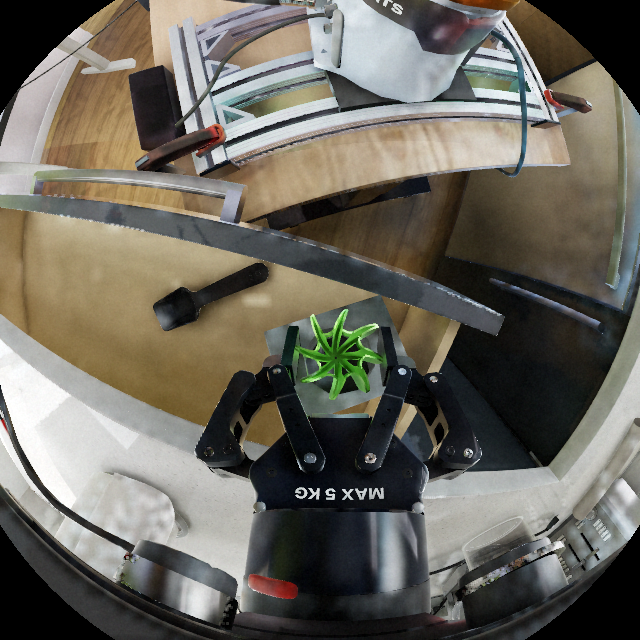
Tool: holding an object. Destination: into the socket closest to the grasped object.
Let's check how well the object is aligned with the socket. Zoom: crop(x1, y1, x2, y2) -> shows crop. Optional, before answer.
crop(220, 290, 380, 450)
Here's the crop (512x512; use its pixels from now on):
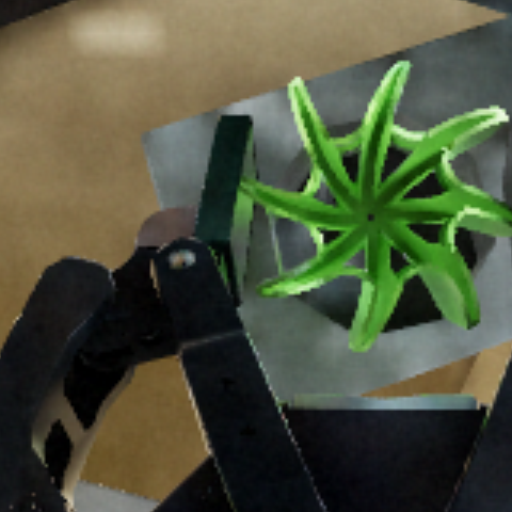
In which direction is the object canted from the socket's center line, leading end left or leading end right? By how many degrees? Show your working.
Leading end at x=371, y=217
50 mm back along its center line: x=385, y=203
If it were straight, that would be at x=380, y=164
The difference has a component of 3.6 px right
At about 5.1 px/mm, that's 3.6 / 5.1 = 0.7 mm
Its rear end leans asin(0.7 / 50) = 1° that way, so its leading end points left
=> 1° left
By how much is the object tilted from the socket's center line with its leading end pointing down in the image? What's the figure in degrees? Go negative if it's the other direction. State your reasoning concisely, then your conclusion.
Leading end at x=371, y=217
50 mm back along its center line: x=385, y=203
If it were straight, that would be at x=380, y=164
The difference has a component of 38.3 px down in the image
At about 4.94 px/mm, that's 38.3 / 4.94 = 7.8 mm
Its rear end leans asin(7.8 / 50) = 9° that way, so its leading end points up in the image
=> -9
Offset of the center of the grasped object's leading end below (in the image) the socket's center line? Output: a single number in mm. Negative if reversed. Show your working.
Leading end at x=371, y=217, socket at x=381, y=221
Gap along the axis ≈ 2.0 mm
Pushed straight in, it lands at x=370, y=219
Its miss has a component of 2.5 px up in the image
Scale that way ≈ 3.81 px/mm
Offset = 2.5 / 3.81 = 0.7 mm
=> -0.7
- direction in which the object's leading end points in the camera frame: [0.01, 0.20, 0.98]
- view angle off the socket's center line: 12°
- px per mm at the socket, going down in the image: 3.8
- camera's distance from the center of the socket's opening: 21.5 cm
